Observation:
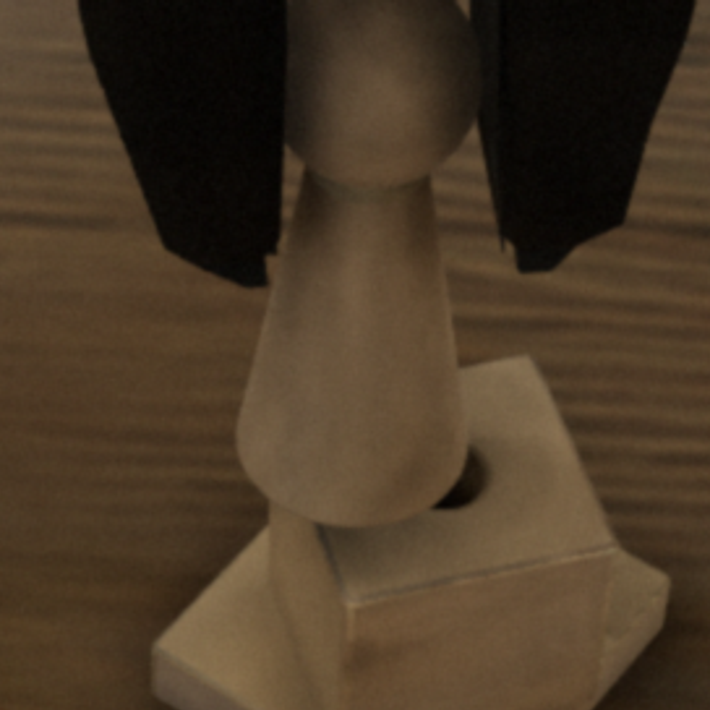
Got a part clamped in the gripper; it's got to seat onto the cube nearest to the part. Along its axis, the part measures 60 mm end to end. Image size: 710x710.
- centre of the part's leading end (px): [352, 443]
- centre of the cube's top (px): [443, 474]
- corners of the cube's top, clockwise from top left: [267, 403], [534, 349], [623, 546], [345, 606]
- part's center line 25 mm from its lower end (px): [361, 271]
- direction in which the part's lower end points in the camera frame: [-0.08, 0.58, 0.81]
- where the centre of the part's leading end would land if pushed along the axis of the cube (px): [349, 495]
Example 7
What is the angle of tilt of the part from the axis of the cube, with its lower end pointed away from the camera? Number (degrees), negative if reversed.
-1
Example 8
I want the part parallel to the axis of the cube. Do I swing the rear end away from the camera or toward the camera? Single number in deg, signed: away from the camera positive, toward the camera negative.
-1
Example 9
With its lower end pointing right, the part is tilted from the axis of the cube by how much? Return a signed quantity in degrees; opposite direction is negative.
-1
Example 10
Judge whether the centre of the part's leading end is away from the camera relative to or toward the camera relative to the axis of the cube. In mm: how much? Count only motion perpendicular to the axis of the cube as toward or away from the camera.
3.8 mm toward
